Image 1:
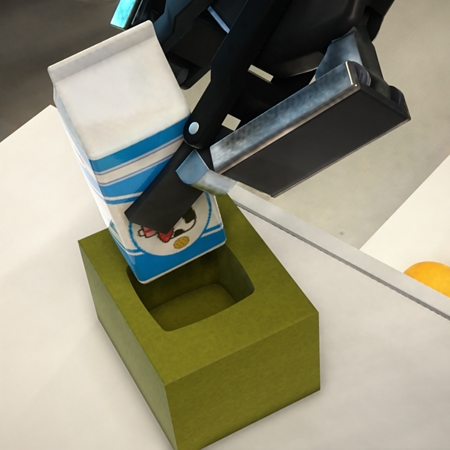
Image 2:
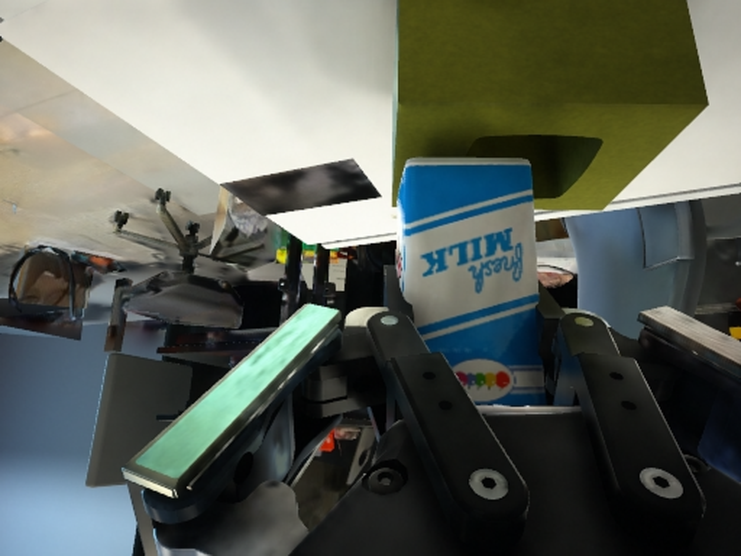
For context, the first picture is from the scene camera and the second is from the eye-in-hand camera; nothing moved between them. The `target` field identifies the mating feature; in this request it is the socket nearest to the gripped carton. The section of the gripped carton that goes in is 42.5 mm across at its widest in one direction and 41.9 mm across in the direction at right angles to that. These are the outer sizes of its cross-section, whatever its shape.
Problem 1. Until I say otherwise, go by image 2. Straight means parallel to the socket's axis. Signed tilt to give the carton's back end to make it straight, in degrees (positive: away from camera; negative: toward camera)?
-7°
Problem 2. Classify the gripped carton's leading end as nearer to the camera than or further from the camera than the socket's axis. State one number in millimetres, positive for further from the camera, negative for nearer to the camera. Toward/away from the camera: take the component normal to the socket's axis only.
-7
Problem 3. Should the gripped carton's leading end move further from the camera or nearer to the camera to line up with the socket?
further
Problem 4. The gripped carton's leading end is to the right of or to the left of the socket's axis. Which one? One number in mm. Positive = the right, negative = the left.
-22
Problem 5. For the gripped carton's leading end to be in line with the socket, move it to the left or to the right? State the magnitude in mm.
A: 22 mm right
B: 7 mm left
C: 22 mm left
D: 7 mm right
A
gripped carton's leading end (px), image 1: x=166, y=234
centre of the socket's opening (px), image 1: x=189, y=279
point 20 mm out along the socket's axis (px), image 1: x=184, y=246
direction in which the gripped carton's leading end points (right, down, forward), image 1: [0.17, 0.61, 0.77]
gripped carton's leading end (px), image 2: x=456, y=179
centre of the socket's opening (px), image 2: x=522, y=171
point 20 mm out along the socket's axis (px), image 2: x=526, y=224
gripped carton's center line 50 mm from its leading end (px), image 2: x=461, y=327
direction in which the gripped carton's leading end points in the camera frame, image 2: [0.00, -0.98, 0.18]
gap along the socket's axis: 5 mm
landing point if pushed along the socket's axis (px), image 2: x=456, y=168
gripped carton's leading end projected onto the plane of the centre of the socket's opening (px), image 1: x=168, y=241
